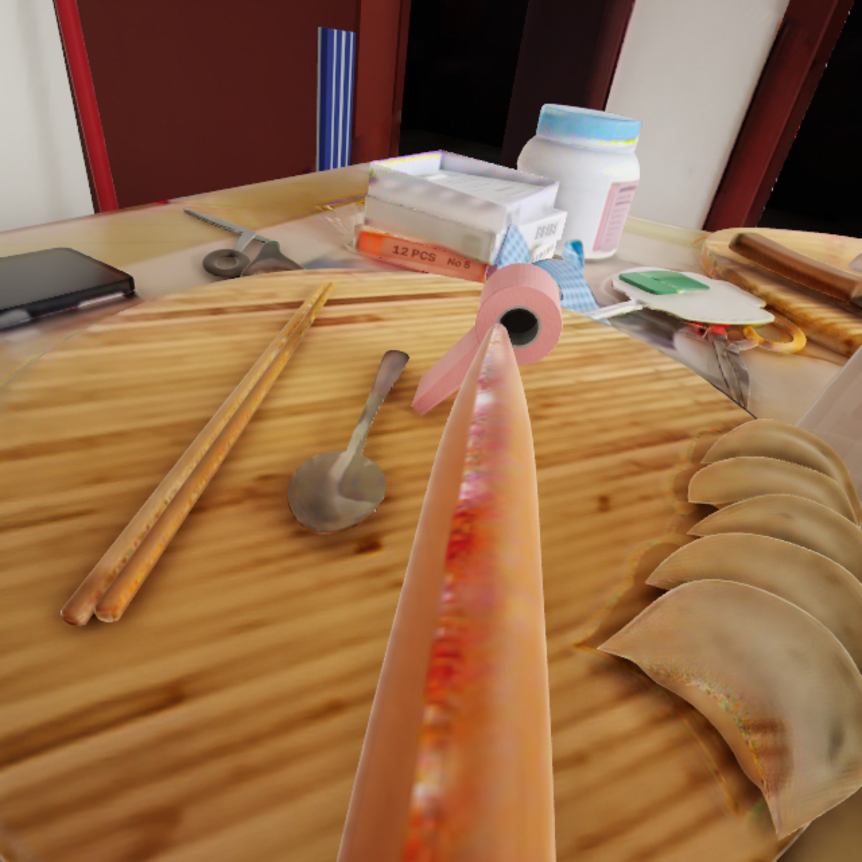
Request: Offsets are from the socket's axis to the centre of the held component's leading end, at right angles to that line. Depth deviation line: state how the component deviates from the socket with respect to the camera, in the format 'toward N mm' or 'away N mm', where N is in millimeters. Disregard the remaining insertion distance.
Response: toward 3 mm
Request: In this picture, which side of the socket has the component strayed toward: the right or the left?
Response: It has strayed toward the left.
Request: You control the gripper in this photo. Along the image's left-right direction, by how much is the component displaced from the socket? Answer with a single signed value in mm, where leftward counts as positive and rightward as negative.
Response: +8 mm
